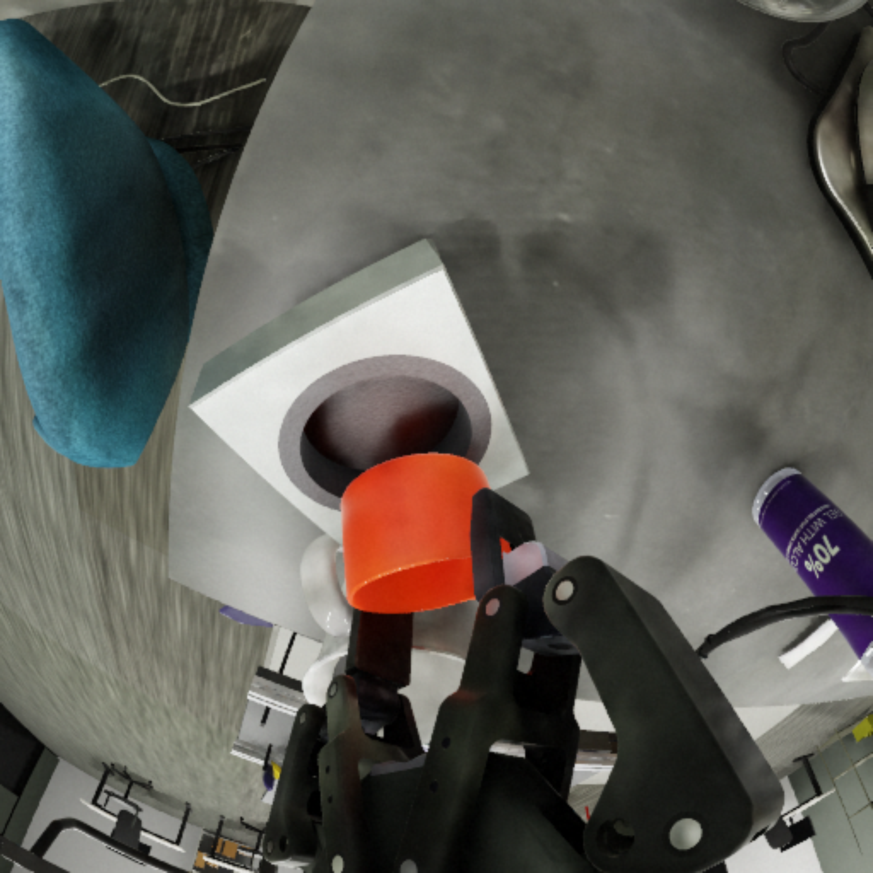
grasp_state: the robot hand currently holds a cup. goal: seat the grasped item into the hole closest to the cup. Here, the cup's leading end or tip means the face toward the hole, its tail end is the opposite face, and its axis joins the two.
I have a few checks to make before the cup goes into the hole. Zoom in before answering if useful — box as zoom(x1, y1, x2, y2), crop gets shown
zoom(230, 260, 620, 650)
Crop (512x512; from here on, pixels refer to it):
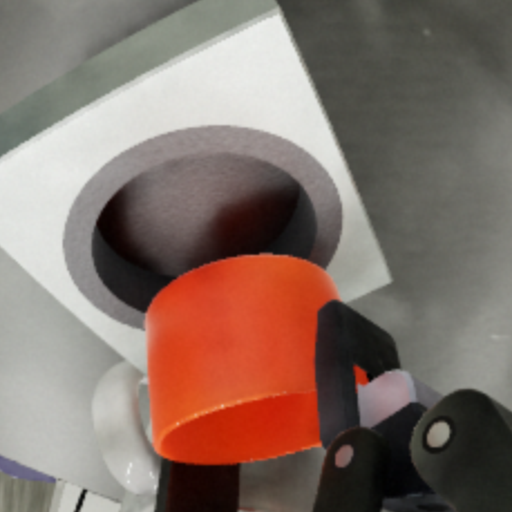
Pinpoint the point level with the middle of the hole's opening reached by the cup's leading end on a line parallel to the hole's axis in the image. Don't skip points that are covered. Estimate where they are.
[236, 290]
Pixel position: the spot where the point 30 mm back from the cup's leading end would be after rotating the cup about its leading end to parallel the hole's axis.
[264, 403]
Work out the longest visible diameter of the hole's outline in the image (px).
227 px
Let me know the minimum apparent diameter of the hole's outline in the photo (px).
165 px
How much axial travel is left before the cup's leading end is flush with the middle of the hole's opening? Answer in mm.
5.4 mm
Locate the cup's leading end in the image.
[240, 305]
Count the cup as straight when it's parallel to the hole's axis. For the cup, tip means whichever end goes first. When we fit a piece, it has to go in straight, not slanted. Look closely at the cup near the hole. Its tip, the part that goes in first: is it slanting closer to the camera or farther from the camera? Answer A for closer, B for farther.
A
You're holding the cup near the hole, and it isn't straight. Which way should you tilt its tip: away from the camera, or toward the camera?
away
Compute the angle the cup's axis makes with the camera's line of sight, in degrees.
61°
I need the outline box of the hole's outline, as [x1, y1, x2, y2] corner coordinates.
[91, 152, 316, 320]
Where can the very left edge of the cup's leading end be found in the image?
[148, 323]
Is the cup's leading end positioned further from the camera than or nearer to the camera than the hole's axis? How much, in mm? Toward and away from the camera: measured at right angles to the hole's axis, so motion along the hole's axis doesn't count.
further, 18.2 mm
